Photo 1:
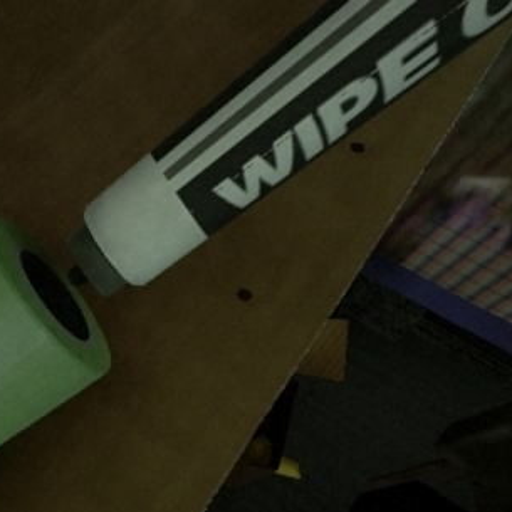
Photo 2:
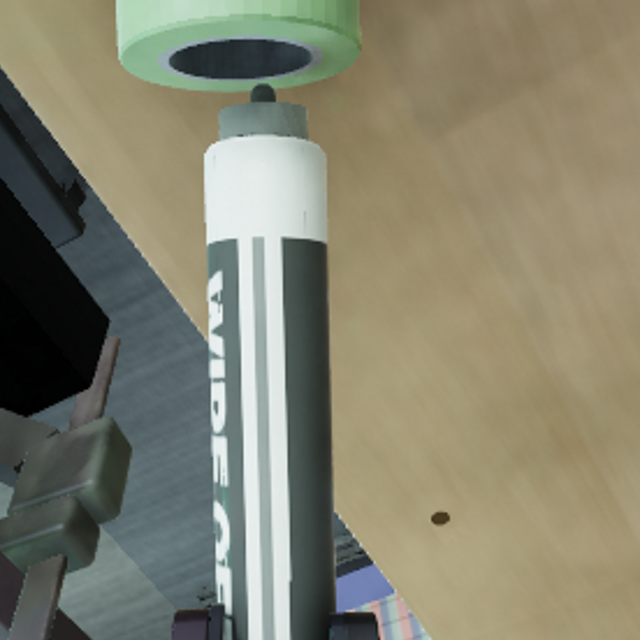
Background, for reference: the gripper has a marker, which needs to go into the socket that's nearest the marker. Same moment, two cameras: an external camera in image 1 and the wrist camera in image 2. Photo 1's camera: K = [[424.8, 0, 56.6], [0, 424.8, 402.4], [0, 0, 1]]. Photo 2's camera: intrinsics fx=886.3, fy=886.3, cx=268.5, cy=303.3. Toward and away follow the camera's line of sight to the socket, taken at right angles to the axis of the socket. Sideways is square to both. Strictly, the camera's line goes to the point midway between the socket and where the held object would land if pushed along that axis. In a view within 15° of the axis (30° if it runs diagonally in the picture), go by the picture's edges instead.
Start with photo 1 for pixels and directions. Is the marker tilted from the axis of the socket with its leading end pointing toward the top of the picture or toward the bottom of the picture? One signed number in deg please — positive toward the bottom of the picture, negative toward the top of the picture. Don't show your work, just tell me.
-1
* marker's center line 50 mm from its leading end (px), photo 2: (271, 424)
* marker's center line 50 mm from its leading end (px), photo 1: (335, 70)
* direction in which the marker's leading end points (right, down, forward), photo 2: [-0.02, -1.00, 0.03]
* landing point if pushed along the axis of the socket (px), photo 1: (60, 289)
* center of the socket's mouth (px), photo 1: (56, 295)
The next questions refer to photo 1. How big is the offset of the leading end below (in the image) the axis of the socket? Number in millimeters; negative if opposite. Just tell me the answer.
-0.2
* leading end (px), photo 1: (70, 282)
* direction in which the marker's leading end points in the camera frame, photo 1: [-0.76, 0.50, 0.40]
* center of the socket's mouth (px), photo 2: (240, 60)
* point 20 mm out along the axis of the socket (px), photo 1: (147, 221)
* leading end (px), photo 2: (262, 83)
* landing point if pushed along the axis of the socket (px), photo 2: (262, 67)
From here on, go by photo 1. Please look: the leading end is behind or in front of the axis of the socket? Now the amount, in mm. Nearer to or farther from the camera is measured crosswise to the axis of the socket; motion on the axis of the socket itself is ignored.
behind, 5.0 mm
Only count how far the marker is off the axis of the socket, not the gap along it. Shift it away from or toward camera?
Toward
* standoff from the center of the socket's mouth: 2.3 mm
